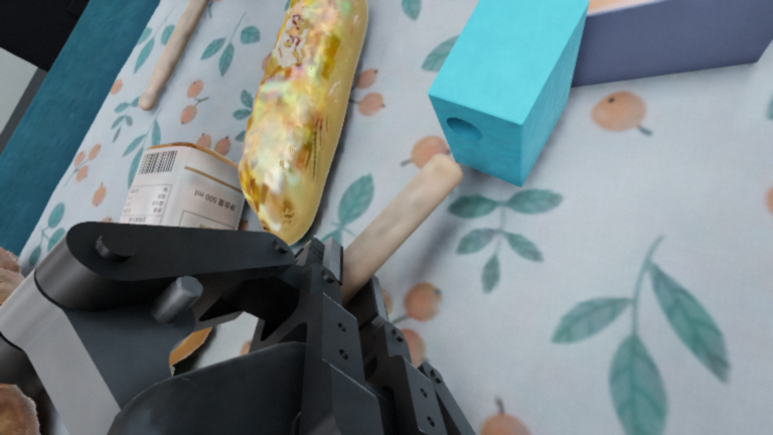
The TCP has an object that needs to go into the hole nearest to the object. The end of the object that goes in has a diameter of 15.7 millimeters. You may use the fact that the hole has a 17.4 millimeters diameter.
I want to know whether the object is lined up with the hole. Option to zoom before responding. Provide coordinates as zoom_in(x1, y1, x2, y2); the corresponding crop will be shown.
zoom_in(340, 120, 540, 320)
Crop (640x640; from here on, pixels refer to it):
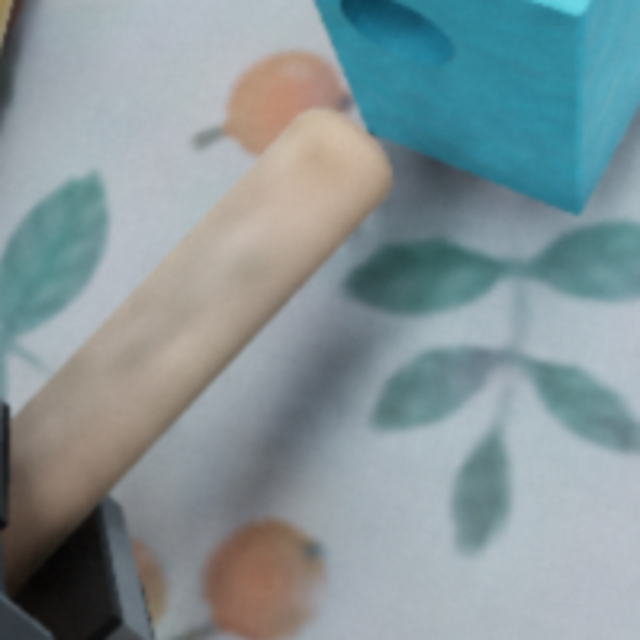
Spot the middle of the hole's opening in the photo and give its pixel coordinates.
(397, 29)
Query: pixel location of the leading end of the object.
(363, 134)
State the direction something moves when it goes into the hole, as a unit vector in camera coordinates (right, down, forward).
[0.49, -0.87, 0.06]
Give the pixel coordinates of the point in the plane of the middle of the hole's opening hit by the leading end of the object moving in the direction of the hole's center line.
(422, 28)
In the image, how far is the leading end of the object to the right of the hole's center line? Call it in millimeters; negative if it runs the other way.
2.9
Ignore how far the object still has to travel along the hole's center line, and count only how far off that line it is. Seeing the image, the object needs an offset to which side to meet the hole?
The left
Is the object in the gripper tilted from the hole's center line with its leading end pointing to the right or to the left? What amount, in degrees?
Right, 14°
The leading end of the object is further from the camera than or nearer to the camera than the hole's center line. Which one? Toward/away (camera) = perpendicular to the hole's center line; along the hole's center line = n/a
Nearer
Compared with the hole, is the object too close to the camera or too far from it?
Too close
